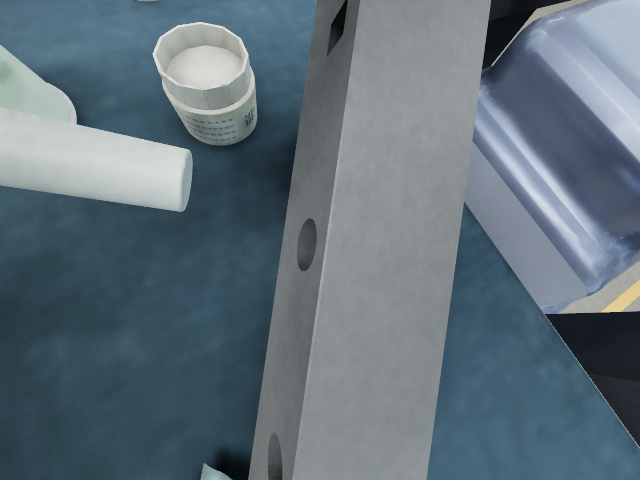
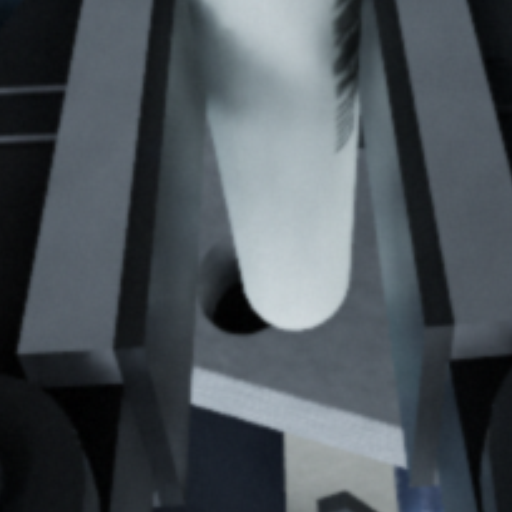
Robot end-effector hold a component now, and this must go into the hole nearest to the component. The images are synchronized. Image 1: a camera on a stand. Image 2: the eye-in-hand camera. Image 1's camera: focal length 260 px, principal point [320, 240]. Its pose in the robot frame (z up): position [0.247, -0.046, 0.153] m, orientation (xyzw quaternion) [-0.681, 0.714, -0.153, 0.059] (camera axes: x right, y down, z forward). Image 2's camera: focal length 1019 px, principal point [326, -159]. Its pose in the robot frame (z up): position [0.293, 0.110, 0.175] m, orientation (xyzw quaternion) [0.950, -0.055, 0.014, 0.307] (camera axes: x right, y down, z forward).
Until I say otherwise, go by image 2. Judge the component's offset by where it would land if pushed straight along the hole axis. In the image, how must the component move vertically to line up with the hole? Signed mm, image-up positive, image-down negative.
+7.2 mm
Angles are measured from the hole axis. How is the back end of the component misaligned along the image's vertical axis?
Tilted up
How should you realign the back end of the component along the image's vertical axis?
Tilt it down
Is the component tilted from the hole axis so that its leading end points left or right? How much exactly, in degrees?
0.1 deg left
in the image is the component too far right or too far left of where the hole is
too far right
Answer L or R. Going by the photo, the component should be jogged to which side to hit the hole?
L
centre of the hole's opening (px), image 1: [305, 244]
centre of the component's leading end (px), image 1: [187, 181]
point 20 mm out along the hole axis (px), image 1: [240, 235]
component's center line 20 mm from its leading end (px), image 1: [86, 162]
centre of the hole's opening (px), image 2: [244, 282]
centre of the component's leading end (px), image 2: [296, 274]
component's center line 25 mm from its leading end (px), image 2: [291, 211]
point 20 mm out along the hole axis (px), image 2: [236, 250]
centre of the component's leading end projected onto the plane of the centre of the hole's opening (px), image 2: [301, 327]
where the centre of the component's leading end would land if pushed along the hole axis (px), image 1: [316, 207]
